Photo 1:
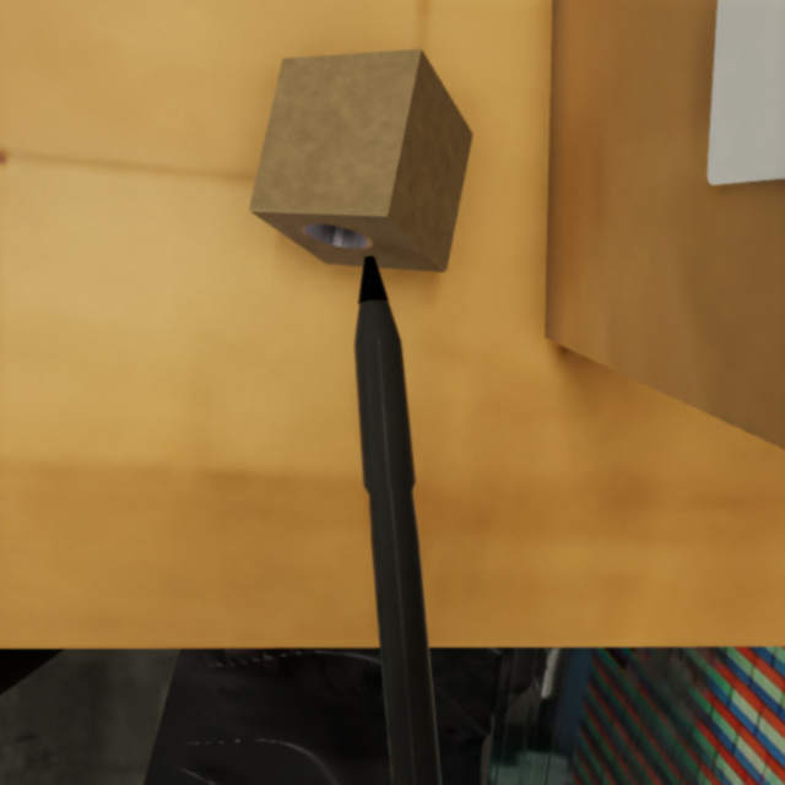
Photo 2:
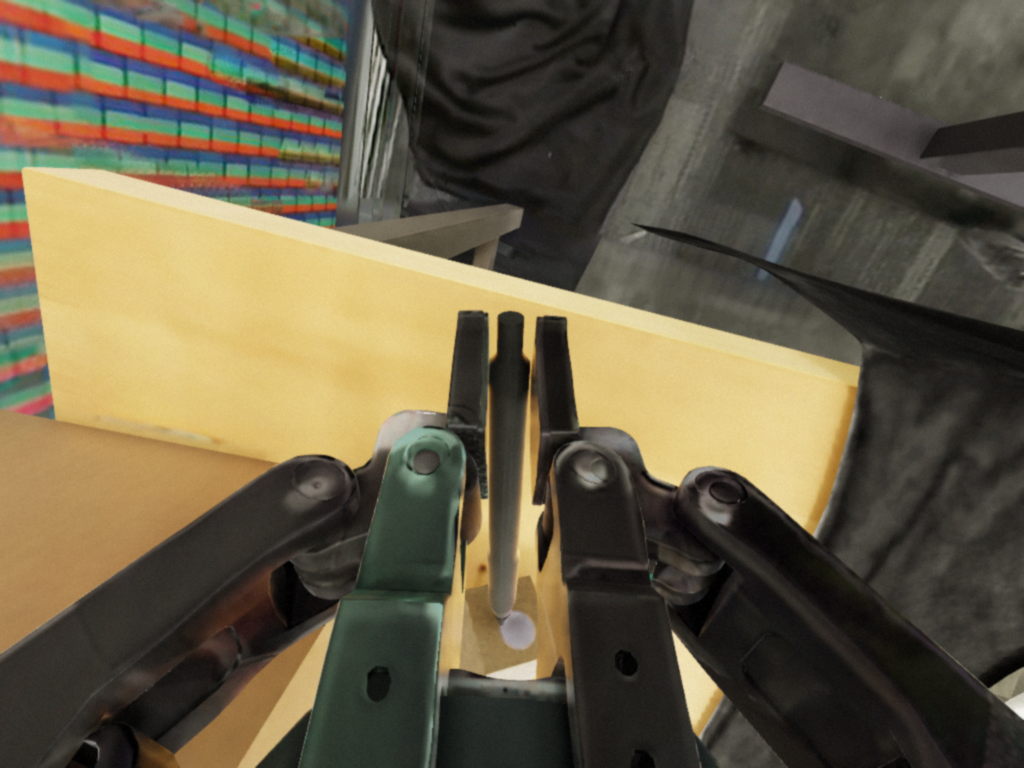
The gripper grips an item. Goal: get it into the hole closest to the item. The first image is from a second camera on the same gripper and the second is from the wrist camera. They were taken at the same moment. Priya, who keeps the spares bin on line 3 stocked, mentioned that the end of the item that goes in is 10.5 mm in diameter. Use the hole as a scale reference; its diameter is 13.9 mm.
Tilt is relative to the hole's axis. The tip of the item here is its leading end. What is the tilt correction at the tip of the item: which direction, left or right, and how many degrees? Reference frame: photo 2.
Left, 15.9°
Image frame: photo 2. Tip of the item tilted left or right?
Right
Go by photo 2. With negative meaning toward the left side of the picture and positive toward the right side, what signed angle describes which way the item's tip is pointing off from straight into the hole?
+15.9°
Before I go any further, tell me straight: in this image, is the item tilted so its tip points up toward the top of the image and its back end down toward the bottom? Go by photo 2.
No
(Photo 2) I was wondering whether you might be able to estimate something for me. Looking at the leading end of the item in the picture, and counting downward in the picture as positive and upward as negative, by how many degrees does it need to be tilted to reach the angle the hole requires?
-4.6°
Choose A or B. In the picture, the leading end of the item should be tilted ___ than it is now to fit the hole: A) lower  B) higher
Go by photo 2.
B
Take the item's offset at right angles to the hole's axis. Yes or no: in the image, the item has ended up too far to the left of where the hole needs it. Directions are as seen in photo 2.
Yes
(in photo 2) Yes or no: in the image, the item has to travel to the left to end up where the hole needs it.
No
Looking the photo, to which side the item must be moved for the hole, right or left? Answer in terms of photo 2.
Right
